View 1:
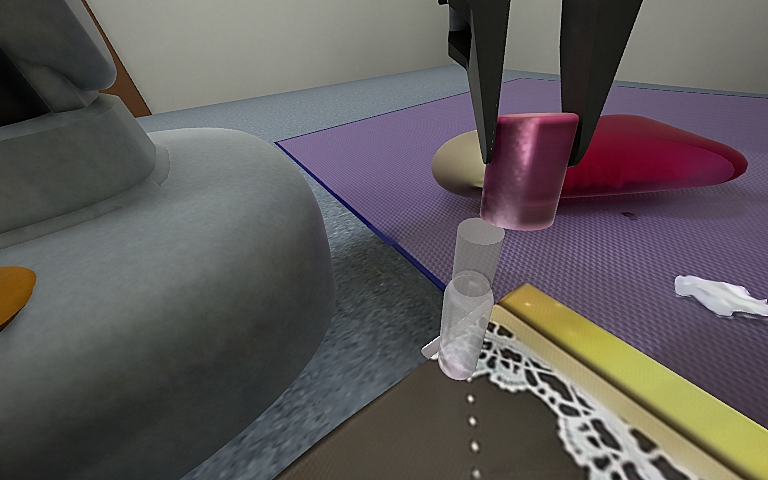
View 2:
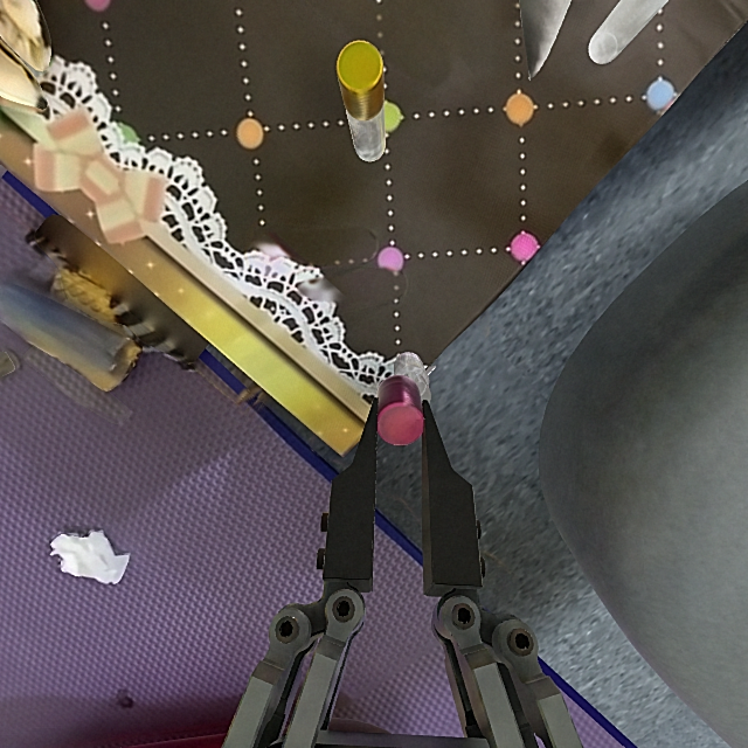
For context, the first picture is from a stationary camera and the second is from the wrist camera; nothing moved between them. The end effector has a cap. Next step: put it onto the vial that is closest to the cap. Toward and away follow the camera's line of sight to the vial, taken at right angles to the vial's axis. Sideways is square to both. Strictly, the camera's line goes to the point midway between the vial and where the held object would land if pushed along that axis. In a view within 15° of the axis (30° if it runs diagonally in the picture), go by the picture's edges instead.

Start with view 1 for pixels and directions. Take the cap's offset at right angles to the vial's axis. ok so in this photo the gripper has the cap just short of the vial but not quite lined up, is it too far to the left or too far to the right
too far to the right
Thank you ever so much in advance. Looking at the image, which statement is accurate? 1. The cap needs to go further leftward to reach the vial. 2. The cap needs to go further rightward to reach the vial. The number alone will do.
1
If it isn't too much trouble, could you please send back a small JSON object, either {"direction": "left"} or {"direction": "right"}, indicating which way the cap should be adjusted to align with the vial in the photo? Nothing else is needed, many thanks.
{"direction": "left"}
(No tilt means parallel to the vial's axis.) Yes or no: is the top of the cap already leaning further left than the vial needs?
yes
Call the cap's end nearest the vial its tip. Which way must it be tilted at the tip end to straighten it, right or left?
left
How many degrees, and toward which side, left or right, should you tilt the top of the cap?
3 degrees, right
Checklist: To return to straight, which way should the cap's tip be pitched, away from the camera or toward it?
The tip should be pitched 13° away from the camera.
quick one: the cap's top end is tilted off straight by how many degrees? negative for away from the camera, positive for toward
-13°
